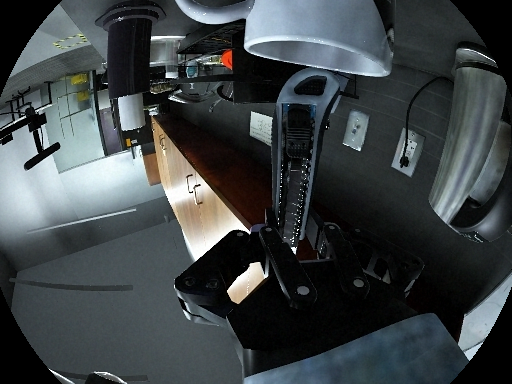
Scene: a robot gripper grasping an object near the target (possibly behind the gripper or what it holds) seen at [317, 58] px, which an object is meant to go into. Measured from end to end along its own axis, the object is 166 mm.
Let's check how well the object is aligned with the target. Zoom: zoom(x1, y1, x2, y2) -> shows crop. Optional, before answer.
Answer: zoom(210, 0, 470, 260)
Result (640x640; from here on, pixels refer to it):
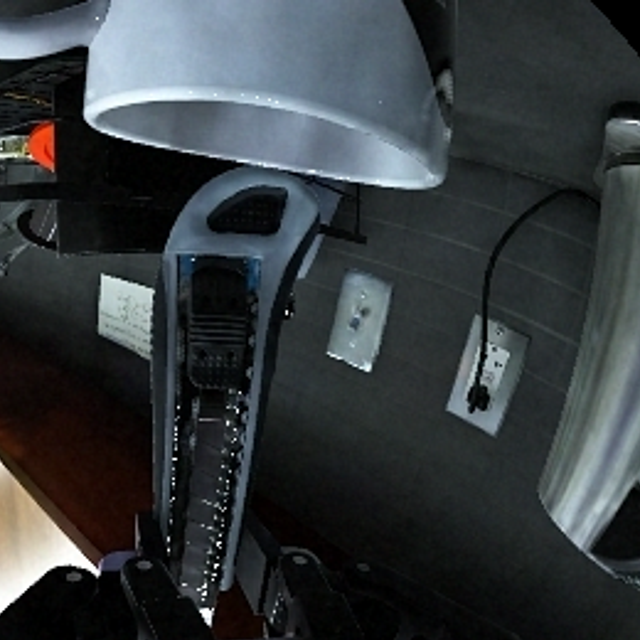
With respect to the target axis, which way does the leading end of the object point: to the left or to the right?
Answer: left
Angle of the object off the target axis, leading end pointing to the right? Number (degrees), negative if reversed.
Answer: -5
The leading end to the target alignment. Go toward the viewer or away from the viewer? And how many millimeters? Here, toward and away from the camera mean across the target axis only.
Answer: Can't tell exactly from this view: probably between 25.0 mm toward and 9.0 mm toward. I'd look again from closer, or from another side.
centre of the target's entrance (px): (264, 143)
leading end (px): (260, 167)
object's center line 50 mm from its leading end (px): (250, 342)
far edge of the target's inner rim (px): (262, 162)
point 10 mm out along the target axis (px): (260, 181)
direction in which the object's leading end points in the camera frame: [-0.01, -0.86, -0.51]
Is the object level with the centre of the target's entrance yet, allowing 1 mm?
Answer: no
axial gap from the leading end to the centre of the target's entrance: 5.2 mm
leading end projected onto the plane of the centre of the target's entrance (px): (262, 149)
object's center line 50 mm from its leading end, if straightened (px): (235, 339)
